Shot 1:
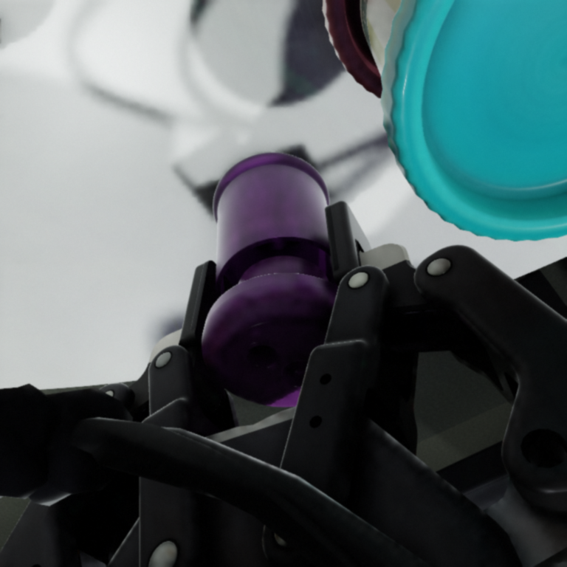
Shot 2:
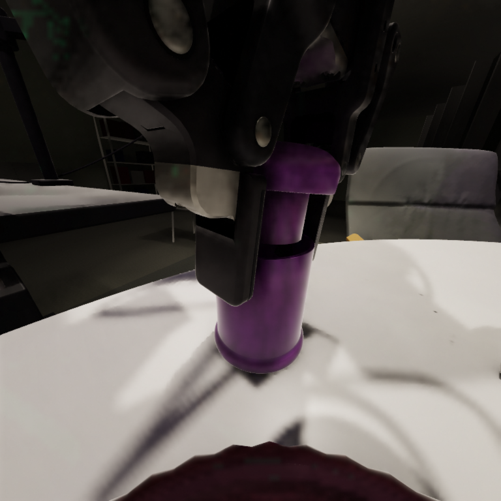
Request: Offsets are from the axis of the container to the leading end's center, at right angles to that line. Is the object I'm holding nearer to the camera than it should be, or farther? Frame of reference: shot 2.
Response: It's nearer than it should be.

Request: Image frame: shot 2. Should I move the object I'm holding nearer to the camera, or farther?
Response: I should move it farther.

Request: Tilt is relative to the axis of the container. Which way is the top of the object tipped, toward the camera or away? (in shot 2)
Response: away

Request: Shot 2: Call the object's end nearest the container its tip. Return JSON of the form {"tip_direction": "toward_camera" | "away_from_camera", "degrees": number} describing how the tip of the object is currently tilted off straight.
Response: {"tip_direction": "toward_camera", "degrees": 2}

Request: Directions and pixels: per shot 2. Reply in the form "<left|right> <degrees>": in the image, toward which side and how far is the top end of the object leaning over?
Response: right 3

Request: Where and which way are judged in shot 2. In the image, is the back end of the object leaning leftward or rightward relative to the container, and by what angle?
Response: Rightward, 3°

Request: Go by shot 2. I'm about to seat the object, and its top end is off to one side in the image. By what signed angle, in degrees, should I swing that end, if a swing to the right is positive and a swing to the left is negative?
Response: -3°

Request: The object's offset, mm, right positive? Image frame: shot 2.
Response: 0.9 mm

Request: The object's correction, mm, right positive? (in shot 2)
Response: -0.9 mm

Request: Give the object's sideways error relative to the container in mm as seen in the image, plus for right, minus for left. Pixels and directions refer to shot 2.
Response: +0.9 mm
